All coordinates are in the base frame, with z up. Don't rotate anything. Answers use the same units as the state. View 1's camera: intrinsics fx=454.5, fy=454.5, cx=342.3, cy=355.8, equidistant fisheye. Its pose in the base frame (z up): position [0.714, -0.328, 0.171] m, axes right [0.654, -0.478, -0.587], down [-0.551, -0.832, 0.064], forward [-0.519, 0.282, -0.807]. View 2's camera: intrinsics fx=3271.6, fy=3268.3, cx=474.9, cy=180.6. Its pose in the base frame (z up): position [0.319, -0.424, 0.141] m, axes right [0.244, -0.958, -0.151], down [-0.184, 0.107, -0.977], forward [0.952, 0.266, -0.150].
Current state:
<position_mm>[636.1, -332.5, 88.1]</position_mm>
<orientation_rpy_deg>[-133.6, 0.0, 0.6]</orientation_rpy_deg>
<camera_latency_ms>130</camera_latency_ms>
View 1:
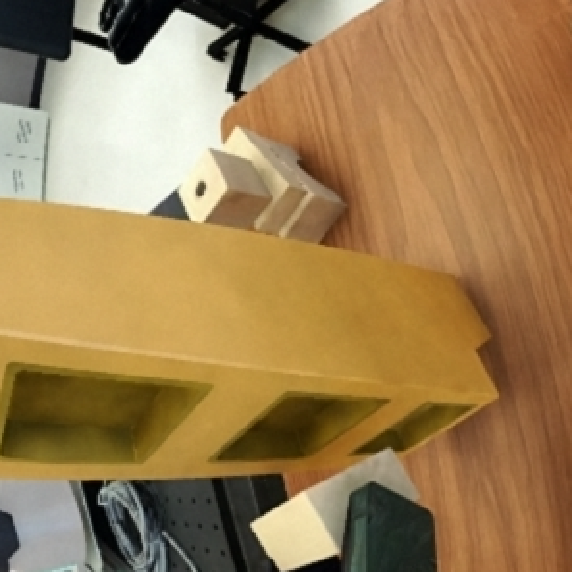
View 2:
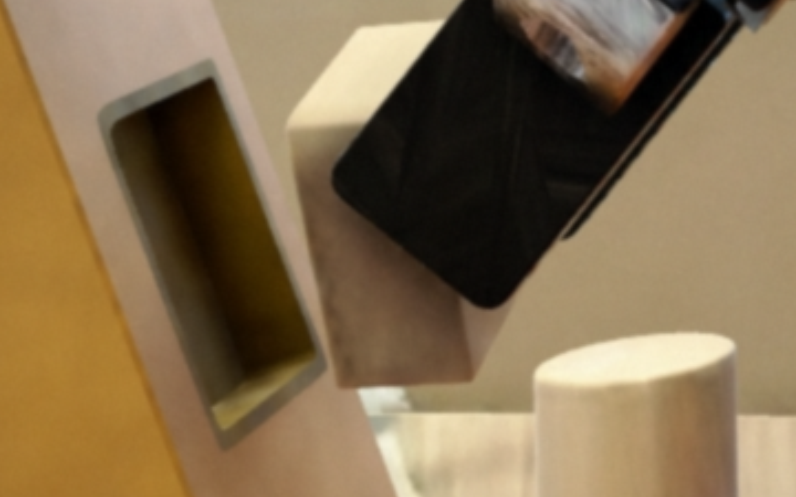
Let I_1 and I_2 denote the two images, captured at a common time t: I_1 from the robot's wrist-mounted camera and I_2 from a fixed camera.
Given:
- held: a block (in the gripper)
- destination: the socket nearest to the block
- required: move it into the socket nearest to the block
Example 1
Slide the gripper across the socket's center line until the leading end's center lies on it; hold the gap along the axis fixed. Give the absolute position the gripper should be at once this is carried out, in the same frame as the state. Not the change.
[636.4, -332.5, 88.3]
